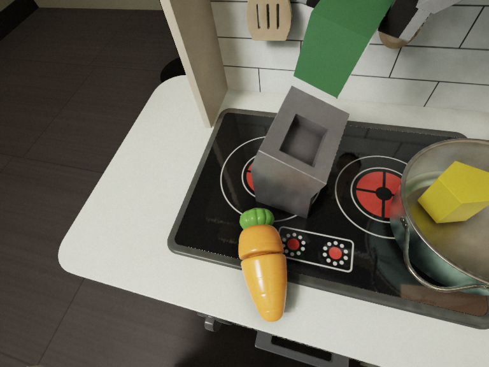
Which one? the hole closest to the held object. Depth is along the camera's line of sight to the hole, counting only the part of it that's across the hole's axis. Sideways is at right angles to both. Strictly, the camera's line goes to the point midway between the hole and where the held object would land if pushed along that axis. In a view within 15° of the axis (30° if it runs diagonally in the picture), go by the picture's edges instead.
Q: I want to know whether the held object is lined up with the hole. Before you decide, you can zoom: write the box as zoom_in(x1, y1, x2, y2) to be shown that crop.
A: zoom_in(189, 0, 489, 300)
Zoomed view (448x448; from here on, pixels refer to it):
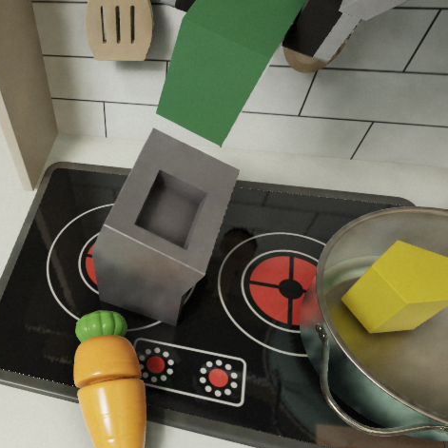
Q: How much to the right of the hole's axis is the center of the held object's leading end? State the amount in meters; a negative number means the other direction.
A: -0.013
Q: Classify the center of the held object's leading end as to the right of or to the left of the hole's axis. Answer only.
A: Left
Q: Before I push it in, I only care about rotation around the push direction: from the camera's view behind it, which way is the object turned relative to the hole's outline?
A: Clockwise
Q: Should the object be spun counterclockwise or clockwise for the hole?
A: Counterclockwise
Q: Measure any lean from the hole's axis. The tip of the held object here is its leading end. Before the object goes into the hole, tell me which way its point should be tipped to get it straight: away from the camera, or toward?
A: Toward
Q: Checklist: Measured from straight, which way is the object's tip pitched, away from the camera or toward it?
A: The tip is pitched 11° away from the camera.
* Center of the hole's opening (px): x=172, y=208
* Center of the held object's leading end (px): x=210, y=94
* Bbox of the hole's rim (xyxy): [134, 169, 208, 250]
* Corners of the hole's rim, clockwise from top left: x=159, y=169, x=208, y=193, x=187, y=250, x=134, y=224
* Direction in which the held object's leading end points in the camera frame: [-0.02, 0.31, 0.95]
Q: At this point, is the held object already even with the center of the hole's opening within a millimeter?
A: No
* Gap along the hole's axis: 0.068 m
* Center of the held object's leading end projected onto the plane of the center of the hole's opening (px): x=148, y=200
